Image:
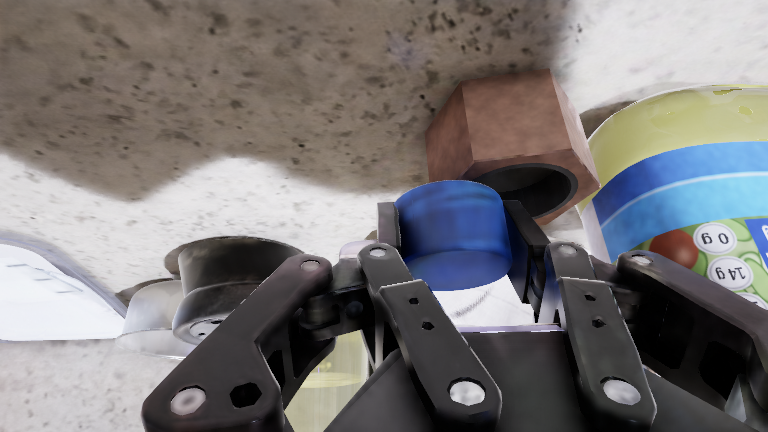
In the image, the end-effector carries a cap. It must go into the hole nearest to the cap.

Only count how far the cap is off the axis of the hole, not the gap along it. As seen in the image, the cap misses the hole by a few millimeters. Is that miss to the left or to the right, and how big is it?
To the left, 26.7 mm

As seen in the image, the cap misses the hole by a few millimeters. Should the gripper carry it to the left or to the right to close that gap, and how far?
To the right, 26.7 mm

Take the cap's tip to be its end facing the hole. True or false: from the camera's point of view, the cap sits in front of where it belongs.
True

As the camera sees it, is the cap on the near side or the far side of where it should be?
the near side
